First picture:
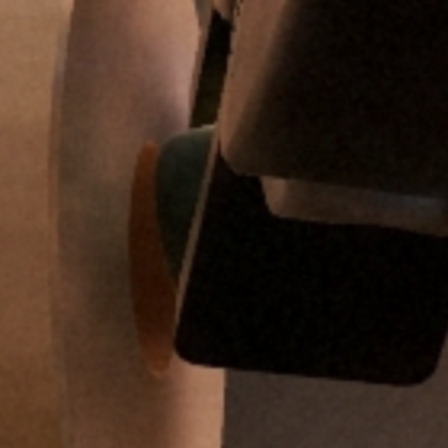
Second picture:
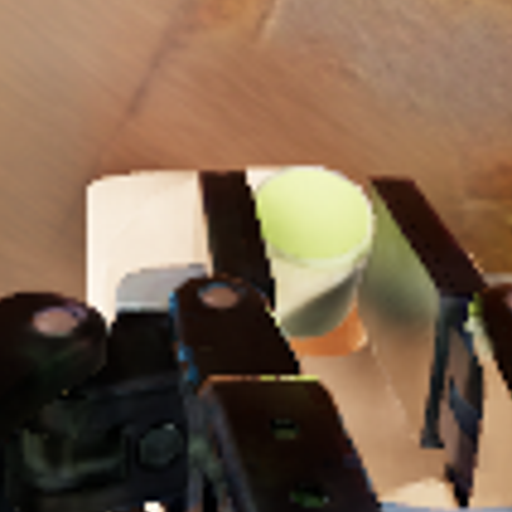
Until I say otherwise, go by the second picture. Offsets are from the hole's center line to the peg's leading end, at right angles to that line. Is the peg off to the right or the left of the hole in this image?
The left

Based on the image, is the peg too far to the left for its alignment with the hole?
Yes

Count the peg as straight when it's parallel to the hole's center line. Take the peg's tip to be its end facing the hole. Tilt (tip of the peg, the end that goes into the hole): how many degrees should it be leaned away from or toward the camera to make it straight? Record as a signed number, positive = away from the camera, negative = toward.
-11°

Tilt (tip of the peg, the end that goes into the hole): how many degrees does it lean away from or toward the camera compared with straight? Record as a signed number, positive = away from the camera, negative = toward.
11°

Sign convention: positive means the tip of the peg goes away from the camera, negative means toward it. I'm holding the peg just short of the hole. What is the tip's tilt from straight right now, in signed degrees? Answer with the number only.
11
